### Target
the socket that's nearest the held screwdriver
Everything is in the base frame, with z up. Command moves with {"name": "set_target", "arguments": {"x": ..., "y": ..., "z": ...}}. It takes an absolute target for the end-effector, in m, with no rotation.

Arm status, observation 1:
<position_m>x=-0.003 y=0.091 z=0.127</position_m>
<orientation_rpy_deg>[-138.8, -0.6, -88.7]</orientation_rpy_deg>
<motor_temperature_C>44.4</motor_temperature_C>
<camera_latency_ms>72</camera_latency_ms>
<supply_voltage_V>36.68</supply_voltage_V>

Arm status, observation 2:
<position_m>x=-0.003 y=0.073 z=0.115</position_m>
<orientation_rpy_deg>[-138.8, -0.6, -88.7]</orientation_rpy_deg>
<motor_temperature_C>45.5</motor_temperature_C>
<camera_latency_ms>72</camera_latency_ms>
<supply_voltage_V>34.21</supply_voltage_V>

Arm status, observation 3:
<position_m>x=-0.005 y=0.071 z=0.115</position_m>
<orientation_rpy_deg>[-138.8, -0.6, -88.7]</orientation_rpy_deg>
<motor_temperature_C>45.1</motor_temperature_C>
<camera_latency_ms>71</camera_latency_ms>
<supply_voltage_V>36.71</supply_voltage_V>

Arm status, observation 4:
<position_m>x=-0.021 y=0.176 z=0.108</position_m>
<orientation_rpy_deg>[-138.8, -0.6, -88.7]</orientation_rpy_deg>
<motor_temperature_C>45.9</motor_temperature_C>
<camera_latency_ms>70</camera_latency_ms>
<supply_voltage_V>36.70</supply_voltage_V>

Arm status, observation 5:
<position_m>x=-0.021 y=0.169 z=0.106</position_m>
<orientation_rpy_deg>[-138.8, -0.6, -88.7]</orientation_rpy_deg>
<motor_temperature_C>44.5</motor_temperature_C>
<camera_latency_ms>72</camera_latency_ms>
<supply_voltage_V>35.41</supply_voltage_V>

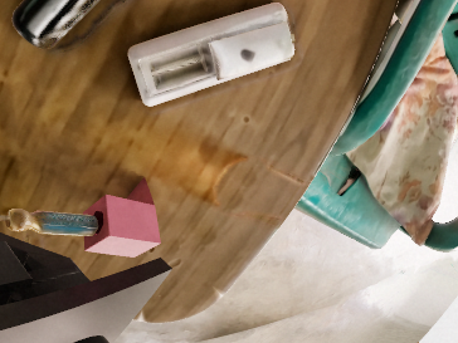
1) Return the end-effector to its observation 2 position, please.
{"name": "set_target", "arguments": {"x": -0.003, "y": 0.073, "z": 0.115}}
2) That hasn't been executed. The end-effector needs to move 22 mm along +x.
{"name": "set_target", "arguments": {"x": 0.001, "y": 0.169, "z": 0.106}}
